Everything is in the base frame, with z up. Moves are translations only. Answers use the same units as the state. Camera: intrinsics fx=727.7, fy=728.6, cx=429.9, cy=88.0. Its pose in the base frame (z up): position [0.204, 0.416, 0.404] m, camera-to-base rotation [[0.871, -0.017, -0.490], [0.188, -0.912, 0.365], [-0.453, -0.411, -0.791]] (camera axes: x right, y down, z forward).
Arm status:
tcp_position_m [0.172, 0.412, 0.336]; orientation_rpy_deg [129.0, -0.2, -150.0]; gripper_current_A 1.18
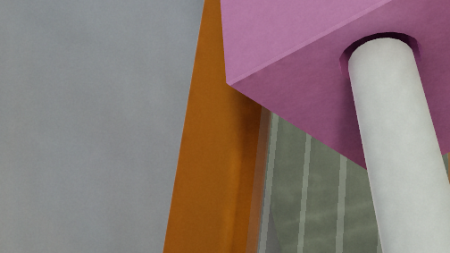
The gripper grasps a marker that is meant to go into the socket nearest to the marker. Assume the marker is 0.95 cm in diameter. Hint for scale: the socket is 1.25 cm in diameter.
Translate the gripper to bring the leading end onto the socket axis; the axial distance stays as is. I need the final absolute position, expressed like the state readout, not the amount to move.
[0.171, 0.412, 0.335]
